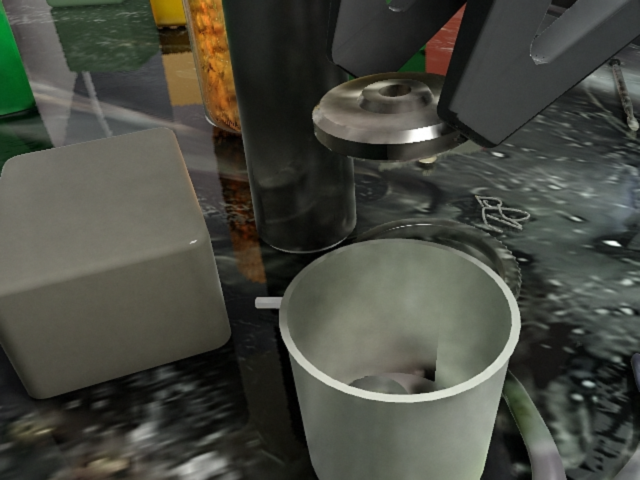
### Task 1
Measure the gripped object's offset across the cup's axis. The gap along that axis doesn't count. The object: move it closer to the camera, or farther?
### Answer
Farther
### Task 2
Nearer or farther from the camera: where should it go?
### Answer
farther
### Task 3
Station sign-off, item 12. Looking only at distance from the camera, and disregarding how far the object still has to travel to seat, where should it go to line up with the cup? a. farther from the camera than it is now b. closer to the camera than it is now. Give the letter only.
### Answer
a
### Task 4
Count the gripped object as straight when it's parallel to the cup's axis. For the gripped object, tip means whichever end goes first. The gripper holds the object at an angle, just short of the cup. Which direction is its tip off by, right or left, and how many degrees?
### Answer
Right, 2 degrees
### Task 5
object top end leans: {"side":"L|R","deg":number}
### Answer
{"side":"L","deg":2}
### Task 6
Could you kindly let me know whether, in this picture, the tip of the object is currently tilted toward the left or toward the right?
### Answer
The tip is tilted toward the right.
